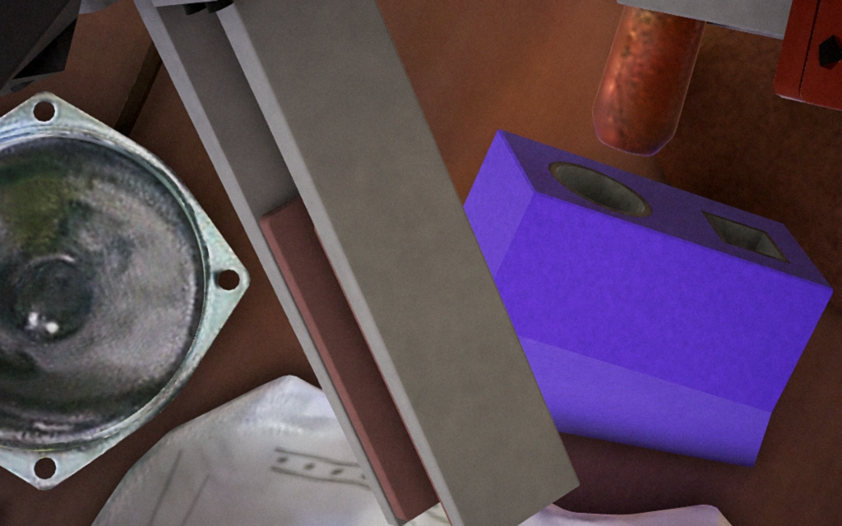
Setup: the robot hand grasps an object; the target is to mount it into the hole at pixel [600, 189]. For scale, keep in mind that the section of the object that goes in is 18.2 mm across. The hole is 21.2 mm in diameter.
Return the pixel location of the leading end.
[624, 149]
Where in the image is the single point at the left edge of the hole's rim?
[556, 168]
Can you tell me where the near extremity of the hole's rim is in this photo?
[594, 201]
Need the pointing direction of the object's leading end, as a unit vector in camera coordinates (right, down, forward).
[-0.28, 0.94, 0.18]
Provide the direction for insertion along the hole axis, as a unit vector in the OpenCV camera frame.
[-0.39, 0.86, 0.33]
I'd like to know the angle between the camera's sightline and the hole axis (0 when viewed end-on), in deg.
74°
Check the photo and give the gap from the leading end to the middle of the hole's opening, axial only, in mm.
16 mm
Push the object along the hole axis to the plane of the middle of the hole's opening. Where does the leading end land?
[594, 213]
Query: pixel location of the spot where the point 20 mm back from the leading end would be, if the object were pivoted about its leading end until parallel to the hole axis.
[663, 65]
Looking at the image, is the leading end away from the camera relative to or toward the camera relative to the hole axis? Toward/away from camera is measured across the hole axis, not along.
toward
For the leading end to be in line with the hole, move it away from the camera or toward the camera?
away
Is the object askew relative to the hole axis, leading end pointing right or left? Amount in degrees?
right, 8°
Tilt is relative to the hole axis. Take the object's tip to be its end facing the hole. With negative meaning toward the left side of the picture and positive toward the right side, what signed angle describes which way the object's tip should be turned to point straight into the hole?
-8°
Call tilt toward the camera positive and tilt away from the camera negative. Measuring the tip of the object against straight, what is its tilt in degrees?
+9°
